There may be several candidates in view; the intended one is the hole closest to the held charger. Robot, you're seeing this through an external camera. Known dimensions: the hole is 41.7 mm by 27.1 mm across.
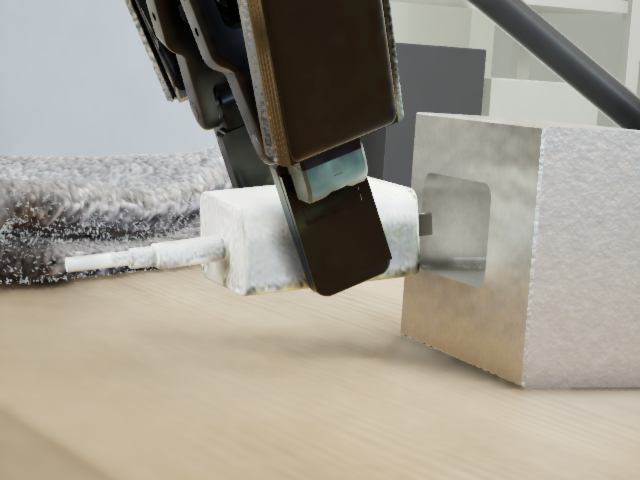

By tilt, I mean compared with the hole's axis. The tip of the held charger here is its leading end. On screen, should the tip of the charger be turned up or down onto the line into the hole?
down
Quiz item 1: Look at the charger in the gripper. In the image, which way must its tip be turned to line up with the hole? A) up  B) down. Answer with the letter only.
B
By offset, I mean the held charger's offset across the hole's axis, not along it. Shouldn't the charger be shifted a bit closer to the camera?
Yes
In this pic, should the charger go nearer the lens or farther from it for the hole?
Nearer
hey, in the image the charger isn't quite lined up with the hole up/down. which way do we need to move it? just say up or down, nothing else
down
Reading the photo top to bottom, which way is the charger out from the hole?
Toward the top
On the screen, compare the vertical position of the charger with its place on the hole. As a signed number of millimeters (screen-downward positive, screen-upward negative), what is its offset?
-2 mm
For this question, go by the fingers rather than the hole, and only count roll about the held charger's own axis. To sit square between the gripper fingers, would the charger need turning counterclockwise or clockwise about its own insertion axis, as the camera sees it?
Clockwise
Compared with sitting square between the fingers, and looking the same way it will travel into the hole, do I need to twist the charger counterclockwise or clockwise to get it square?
clockwise
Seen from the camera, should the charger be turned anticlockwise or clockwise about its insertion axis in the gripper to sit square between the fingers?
Clockwise
